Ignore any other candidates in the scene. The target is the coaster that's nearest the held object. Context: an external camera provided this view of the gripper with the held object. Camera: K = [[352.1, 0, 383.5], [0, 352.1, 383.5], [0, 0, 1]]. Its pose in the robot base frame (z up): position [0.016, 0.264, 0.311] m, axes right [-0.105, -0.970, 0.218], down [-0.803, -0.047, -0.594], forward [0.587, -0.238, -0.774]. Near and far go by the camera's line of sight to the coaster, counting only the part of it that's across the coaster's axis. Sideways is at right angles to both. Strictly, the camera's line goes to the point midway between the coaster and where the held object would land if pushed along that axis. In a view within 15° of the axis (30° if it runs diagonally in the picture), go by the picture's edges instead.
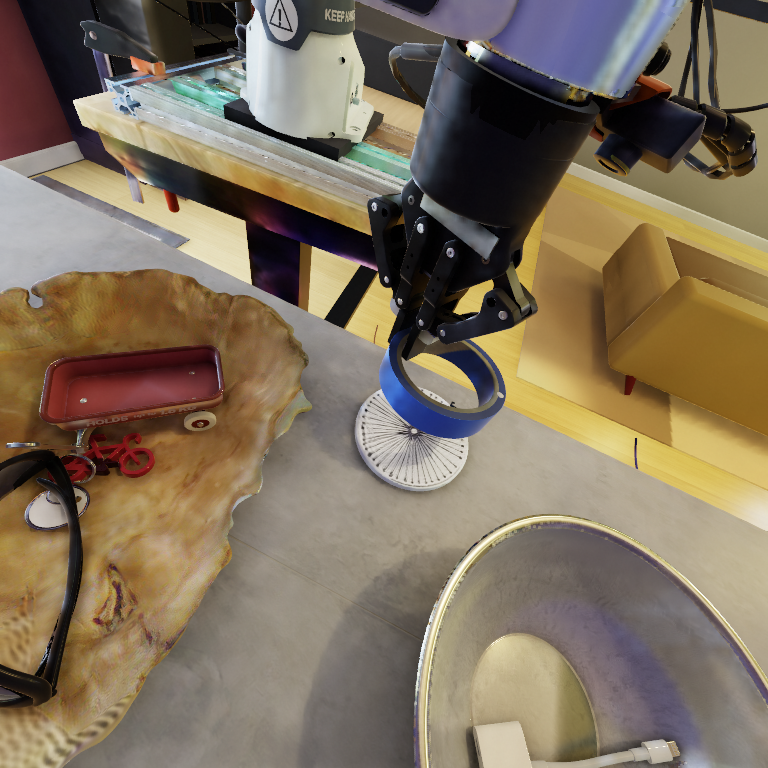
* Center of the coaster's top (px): x=413, y=431
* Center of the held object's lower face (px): x=435, y=387
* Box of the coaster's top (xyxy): [356, 384, 468, 487]
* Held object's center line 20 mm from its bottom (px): x=446, y=371
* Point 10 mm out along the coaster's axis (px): x=416, y=425
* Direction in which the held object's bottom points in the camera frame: [-0.30, 0.62, 0.72]
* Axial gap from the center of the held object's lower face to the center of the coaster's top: 5.2 cm
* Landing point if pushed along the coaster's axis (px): x=416, y=421
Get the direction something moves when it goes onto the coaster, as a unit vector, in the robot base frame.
[0.00, 0.00, -1.00]
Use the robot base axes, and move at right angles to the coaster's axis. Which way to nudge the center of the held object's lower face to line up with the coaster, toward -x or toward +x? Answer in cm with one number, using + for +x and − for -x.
-1.1
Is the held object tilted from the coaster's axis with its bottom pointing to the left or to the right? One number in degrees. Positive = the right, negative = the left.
-3.0
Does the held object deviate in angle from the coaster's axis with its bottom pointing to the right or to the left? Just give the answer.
Left
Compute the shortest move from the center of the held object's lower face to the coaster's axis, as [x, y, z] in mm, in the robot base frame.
[-10.6, 4.6, 0.0]
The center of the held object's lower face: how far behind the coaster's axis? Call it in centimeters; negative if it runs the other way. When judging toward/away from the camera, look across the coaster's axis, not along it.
1.1
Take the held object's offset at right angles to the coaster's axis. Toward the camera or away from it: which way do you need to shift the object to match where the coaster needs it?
Toward
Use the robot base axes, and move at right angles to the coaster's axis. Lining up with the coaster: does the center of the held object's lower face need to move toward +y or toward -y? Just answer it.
+y
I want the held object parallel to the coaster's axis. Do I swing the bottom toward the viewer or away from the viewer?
Away
